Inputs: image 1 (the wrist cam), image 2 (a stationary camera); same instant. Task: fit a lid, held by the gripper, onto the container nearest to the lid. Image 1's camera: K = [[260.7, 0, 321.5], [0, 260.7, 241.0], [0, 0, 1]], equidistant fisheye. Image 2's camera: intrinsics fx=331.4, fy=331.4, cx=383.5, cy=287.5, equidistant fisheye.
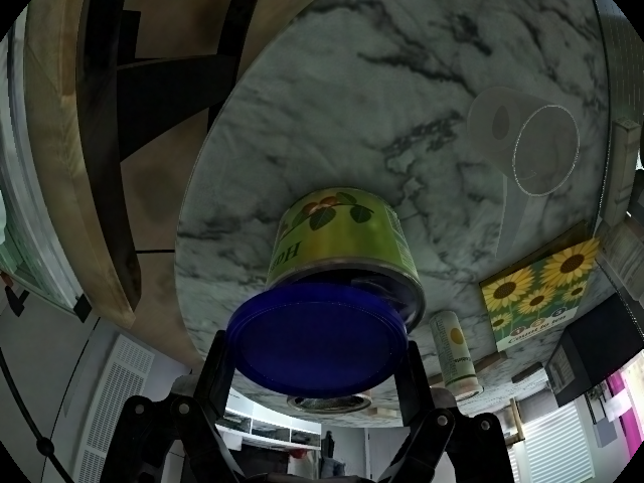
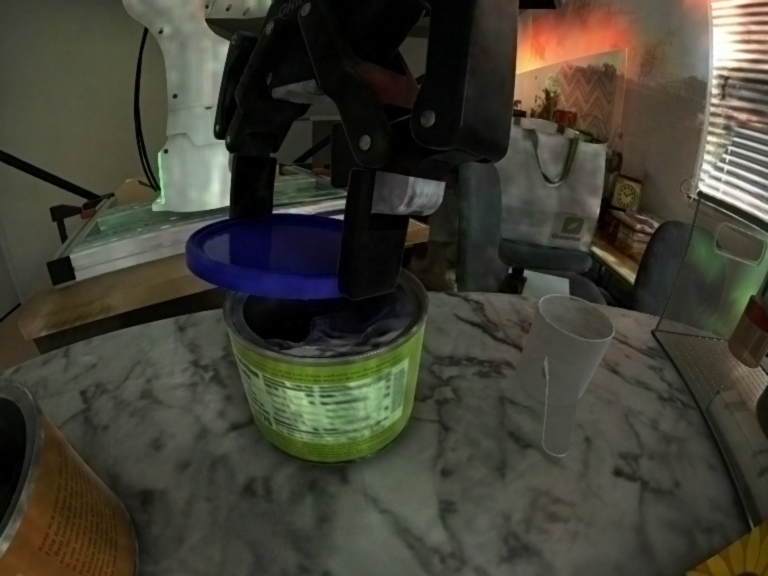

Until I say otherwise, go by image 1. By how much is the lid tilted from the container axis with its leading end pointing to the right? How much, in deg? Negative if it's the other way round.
-1
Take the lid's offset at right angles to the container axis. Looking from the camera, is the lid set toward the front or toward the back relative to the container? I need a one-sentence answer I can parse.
It is set toward the back.
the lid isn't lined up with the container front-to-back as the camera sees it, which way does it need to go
forward, toward the camera
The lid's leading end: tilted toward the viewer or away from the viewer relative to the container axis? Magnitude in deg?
Away, 8 degrees
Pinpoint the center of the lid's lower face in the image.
(315, 349)
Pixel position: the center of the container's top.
(344, 321)
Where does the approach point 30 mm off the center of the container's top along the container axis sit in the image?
(346, 377)
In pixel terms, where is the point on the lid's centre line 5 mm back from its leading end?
(315, 358)
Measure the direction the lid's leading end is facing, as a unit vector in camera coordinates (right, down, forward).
[0.01, -0.52, 0.85]
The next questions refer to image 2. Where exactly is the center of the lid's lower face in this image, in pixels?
(293, 253)
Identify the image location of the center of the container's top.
(325, 291)
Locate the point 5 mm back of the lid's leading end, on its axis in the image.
(294, 241)
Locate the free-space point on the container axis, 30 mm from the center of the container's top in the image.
(323, 220)
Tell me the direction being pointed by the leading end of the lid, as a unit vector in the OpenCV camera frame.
[-0.14, 0.91, 0.39]
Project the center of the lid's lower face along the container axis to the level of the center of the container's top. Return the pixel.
(296, 283)
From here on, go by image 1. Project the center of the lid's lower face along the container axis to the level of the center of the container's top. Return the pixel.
(316, 325)
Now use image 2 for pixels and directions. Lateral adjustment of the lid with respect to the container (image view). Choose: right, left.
Right
